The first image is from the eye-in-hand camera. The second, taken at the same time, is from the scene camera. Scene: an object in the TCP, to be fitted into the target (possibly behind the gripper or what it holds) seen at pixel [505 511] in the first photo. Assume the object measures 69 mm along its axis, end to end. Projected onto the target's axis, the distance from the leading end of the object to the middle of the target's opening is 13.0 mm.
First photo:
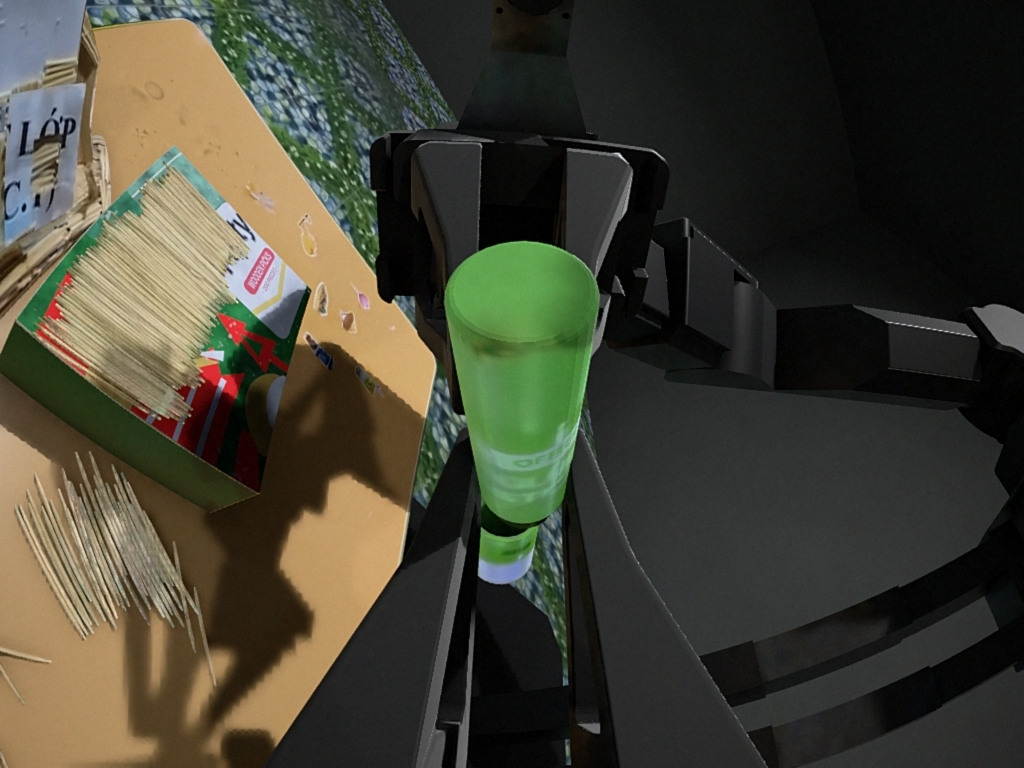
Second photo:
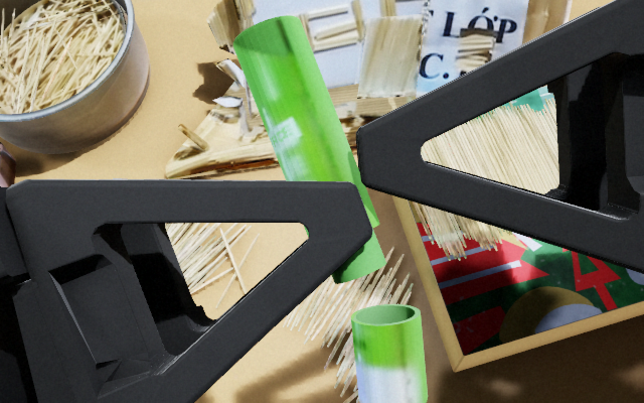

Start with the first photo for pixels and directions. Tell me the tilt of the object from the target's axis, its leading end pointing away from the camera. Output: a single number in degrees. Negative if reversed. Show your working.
If it were straight, the object would be seen about 37° from end-on
It's seen about 21° from end-on
Its back end leans 37 - 21 = 16° towards the camera, so its leading end points away from the camera
So: 16
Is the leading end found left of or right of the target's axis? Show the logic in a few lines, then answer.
Leading end at (523, 499), target at (505, 511)
Gap along the axis ≈ 13.0 mm
Pushed straight in, it lands at (519, 529)
Its miss has a component of 16.2 px right
Scale that way ≈ 3.84 px/mm
Offset = 16.2 / 3.84 = 4.2 mm
So: Right
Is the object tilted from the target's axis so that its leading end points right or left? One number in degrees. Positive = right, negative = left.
4
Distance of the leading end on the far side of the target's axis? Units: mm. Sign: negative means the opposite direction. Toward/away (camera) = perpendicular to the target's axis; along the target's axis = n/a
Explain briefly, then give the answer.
The first photo: leading end at (523, 499), target at (505, 511)
The second photo: leading end at (360, 273), target at (385, 314)
Let g be the gap along the axis, d the offset away from the first photo's camera, and s the offset to the right in the first photo
s ≈ 4.2 mm
In the first photo it looks 3.3 mm out along the axis: 0.58 g + 0.81 d - 0.02 s = 3.3
In the second photo it looks 11.2 mm out along the axis: 0.95 g - 0.02 d - 0.3 s = 11.2
Solving: g = 13.0 mm, d = -5.1 mm
So: -5.1
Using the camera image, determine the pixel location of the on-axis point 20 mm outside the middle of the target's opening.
(510, 462)
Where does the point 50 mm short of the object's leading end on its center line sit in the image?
(522, 376)
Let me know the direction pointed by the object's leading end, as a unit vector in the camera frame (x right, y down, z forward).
[0.02, 0.57, 0.82]
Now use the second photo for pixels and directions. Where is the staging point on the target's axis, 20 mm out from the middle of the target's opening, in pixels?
(378, 242)
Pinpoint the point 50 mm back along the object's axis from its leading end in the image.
(291, 96)
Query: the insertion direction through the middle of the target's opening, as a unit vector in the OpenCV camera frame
[0.11, 0.99, 0.11]
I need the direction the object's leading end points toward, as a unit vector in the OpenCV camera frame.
[0.37, 0.93, 0.01]
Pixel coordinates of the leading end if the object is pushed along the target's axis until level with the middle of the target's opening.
(365, 320)
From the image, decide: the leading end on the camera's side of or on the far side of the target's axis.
Camera's side
